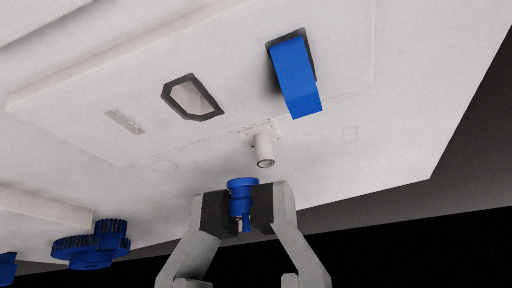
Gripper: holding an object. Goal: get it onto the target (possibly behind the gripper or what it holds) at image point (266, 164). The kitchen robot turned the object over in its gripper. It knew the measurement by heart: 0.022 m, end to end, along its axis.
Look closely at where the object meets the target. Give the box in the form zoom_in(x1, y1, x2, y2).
zoom_in(190, 150, 320, 280)
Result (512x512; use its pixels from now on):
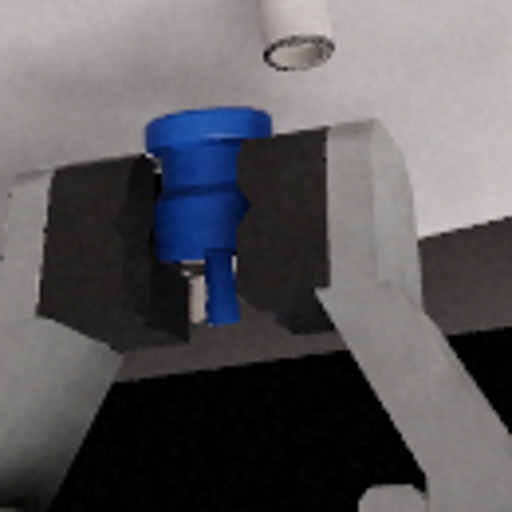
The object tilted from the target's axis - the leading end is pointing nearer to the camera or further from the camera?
Nearer
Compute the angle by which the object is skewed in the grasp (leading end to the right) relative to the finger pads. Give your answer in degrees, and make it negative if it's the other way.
0
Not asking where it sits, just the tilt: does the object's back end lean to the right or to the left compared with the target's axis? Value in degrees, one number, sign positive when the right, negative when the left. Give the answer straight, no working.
-3
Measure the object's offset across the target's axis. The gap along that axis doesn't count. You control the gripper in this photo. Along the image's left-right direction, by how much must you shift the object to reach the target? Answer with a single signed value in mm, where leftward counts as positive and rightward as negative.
-11.5 mm
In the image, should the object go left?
No
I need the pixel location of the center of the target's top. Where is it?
x=299, y=55
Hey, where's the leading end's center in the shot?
x=207, y=119
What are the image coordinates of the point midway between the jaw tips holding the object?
x=214, y=152
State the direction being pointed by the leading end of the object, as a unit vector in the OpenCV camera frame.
[-0.09, -0.95, 0.30]
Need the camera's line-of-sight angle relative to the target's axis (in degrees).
64°
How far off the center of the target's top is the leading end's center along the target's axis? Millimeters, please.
6.5 mm
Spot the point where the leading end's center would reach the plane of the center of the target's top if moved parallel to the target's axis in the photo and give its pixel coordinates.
x=201, y=68
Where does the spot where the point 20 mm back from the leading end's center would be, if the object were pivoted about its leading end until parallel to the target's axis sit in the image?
x=229, y=296
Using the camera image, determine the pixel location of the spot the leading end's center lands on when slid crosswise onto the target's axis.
x=308, y=106
